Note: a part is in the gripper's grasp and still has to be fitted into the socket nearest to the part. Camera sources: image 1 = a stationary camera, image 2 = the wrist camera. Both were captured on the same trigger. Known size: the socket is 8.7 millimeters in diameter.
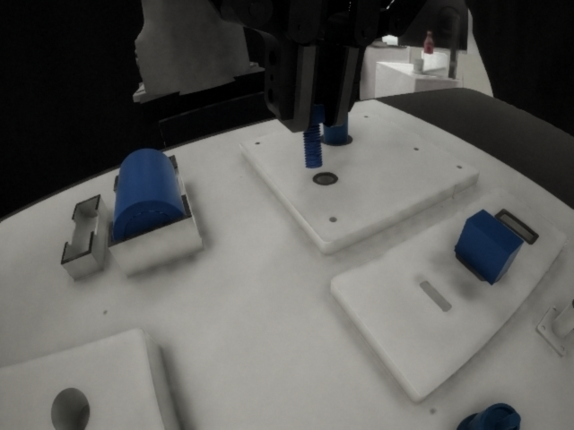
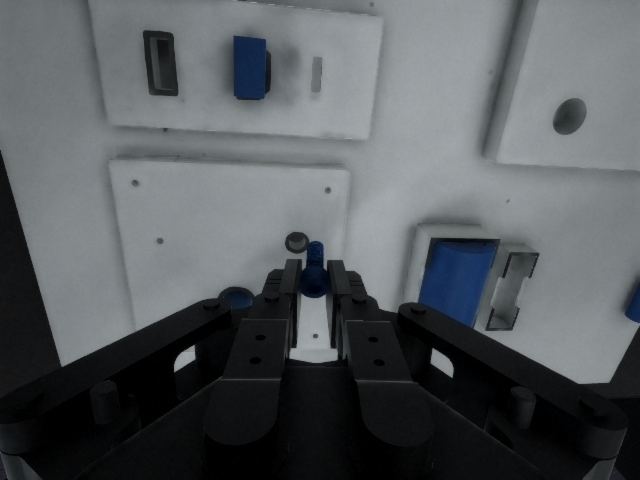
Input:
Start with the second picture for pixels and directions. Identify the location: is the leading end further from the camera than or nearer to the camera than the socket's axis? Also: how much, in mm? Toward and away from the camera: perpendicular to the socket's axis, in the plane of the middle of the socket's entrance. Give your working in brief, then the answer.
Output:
The second picture: leading end at [315, 246], socket at [297, 242]
The first picture: leading end at [314, 166], socket at [325, 178]
Let g be the gap along the axis, d the offset away from the second picture's camera, and s the offset to the right in the second picture
s ≈ 8.7 mm
In the second picture it looks 3.1 mm out along the axis: 0.42 g + 0.9 d - 0.05 s = 3.1
In the first picture it looks 5.7 mm out along the axis: 0.84 g + 0.38 d - 0.38 s = 5.7
Solving: g = 11.3 mm, d = -1.4 mm
Answer: 1.4 mm nearer
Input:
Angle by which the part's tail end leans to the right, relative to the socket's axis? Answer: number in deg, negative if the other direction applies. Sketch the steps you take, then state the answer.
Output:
Leading end at [315, 246]
20 mm back along its center line: [314, 274]
If it were straight, that would be at [320, 265]
The difference has a component of 7.5 px to the left
At about 2.23 px/mm, that's 7.5 / 2.23 = 3.4 mm
Its tail end leans asin(3.4 / 20) = 10° that way, so its leading end points to the right
Answer: -10
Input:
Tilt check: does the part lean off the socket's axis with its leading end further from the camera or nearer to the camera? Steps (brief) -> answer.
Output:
If it were straight, the part would be seen about 26° from end-on
It's seen about 40° from end-on
Its tail end leans 40 - 26 = 14° further from the camera, so its leading end points nearer to the camera
Answer: nearer
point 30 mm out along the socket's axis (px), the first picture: [324, 123]
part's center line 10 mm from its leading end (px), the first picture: [312, 145]
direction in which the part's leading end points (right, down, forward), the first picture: [0.09, 0.92, 0.39]
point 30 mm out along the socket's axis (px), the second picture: [301, 270]
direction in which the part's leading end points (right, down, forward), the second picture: [0.02, -0.62, 0.78]
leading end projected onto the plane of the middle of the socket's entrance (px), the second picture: [313, 237]
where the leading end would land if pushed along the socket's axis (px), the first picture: [314, 186]
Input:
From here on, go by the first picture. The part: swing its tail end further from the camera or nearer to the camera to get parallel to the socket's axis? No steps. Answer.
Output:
nearer
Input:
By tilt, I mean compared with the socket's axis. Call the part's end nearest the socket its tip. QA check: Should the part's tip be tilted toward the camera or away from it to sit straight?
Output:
The tip should be tilted 16° away from the camera.
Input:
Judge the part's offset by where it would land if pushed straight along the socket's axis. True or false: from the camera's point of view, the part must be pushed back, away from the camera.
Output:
True
